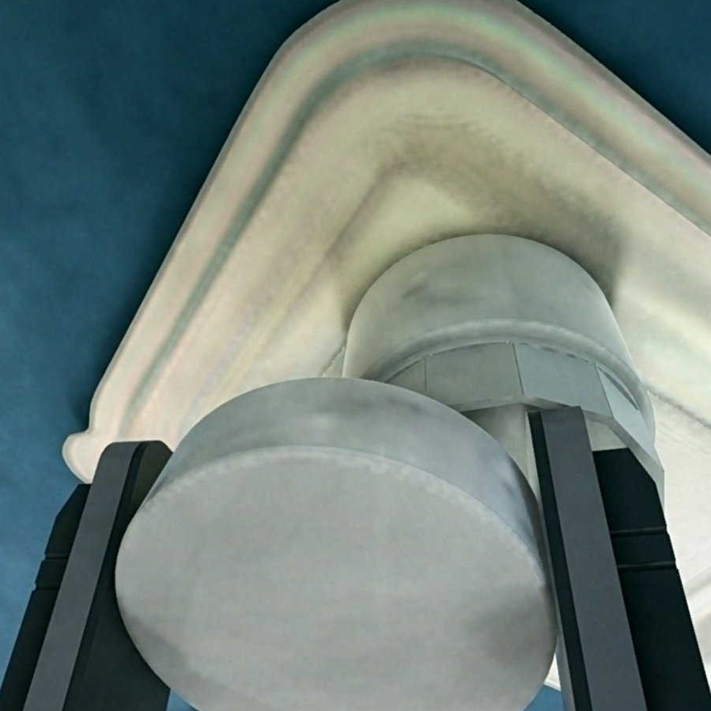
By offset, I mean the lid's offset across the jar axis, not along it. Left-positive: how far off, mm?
22 mm
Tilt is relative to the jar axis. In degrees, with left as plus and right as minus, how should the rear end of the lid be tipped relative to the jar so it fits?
-4°
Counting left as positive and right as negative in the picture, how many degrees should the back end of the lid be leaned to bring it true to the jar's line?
-4°
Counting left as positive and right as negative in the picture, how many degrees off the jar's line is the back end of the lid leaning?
4°
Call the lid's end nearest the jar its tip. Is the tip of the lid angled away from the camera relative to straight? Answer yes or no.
yes
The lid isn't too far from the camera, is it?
No, it isn't.
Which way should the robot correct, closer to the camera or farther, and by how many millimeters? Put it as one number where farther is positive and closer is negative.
+3 mm
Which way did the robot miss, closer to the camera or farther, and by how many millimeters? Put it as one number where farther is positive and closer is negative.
-3 mm
